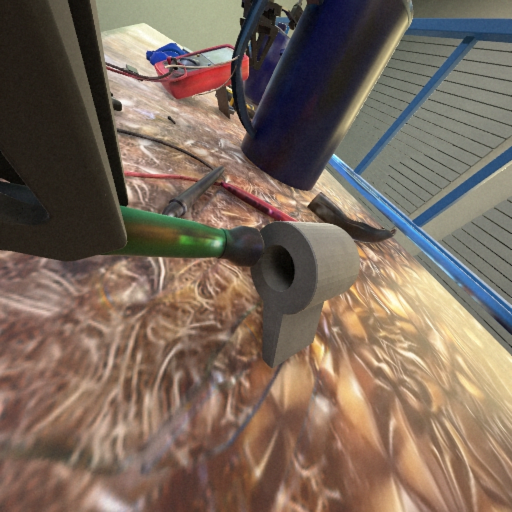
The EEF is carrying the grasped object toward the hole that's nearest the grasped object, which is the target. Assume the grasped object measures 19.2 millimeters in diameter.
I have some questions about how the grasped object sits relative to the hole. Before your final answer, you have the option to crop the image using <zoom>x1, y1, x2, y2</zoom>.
<zoom>100, 110, 360, 370</zoom>
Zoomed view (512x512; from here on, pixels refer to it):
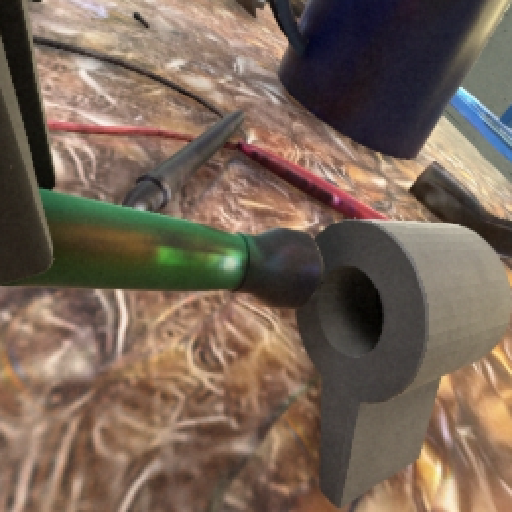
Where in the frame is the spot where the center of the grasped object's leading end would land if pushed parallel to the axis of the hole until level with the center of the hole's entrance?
x=320, y=270
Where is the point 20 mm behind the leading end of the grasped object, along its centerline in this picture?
x=233, y=262
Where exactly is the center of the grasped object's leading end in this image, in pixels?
x=306, y=271
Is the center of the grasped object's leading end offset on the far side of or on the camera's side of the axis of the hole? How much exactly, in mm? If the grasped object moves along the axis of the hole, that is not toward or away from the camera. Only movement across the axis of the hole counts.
8.3 mm to the far side
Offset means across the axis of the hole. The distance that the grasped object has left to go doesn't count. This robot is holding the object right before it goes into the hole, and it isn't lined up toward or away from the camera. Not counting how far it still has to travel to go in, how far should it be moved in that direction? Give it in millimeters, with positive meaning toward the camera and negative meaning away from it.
+8.3 mm
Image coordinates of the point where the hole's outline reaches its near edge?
x=383, y=309
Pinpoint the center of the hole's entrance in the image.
x=347, y=311
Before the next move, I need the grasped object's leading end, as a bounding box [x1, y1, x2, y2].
[288, 240, 327, 302]
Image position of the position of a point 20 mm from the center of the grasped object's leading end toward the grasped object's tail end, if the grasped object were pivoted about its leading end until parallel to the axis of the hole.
x=232, y=276
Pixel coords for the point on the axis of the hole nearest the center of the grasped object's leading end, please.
x=333, y=313
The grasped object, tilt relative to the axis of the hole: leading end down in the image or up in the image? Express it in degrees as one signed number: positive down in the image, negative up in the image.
+9
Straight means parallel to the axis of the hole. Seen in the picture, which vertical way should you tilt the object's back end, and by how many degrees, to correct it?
Down, 9°
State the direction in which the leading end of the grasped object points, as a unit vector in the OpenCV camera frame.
[0.78, 0.07, 0.62]
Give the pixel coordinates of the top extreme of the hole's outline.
x=341, y=264
